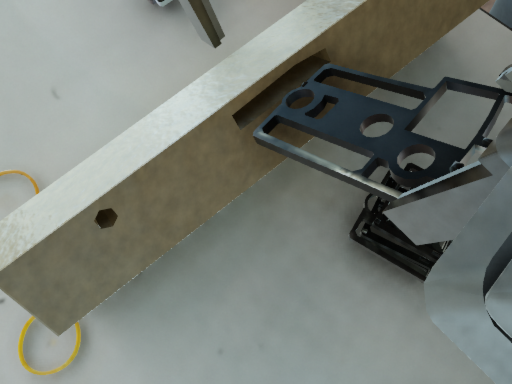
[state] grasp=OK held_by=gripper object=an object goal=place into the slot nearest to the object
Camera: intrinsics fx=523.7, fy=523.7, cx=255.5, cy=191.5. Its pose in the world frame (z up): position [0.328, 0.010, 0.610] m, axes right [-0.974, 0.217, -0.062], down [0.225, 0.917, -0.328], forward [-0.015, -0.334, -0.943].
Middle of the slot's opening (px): [282, 86]
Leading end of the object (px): [286, 99]
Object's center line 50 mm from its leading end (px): [414, 143]
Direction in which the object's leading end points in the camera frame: [-0.66, -0.35, 0.66]
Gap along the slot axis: 9.2 mm
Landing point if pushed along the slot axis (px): [272, 92]
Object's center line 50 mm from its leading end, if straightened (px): [387, 149]
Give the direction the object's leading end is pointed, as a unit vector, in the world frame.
[0.56, -0.69, -0.46]
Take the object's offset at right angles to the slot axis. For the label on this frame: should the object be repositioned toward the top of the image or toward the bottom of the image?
Top
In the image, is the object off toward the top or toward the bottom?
Bottom
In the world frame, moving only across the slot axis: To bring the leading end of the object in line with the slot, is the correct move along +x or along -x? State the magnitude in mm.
-x, 3.9 mm
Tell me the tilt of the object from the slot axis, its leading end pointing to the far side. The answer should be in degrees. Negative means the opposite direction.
-11.7
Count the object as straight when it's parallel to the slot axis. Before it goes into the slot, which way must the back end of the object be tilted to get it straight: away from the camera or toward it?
The back end must be tilted 11.7° toward the camera.
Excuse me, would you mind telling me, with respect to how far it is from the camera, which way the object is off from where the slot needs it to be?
Too near the camera
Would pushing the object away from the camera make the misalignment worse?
No
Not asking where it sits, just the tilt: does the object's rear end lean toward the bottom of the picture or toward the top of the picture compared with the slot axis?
Up
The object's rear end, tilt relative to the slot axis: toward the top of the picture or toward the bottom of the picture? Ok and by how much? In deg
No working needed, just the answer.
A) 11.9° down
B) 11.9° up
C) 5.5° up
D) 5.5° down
C
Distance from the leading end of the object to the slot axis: 4.2 mm
